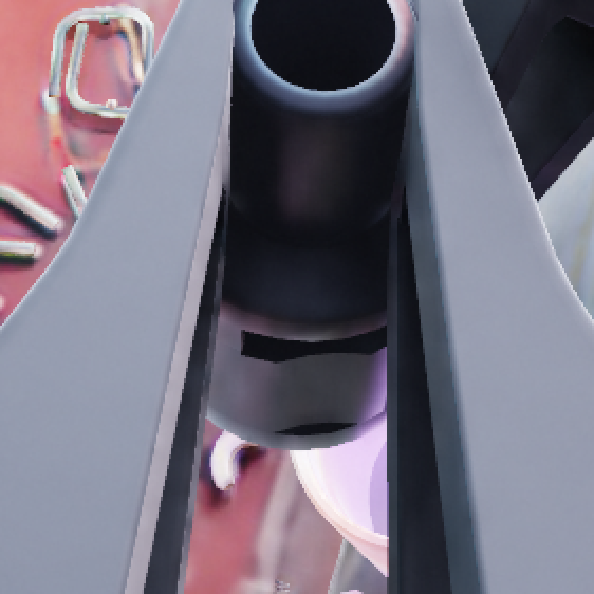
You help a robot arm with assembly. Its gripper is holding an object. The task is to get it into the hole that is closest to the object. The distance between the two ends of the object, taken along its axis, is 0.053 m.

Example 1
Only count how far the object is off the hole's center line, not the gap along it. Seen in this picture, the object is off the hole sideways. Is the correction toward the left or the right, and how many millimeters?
Toward the right, 8.4 mm
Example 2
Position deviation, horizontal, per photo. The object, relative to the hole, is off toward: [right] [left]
Left
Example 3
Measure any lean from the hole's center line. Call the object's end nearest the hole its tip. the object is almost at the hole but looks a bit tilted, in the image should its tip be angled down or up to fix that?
its tip should be angled up.
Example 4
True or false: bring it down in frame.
True
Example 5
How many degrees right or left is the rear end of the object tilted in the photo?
11.5° right.
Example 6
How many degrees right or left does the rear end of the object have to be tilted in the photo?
11.5° left.
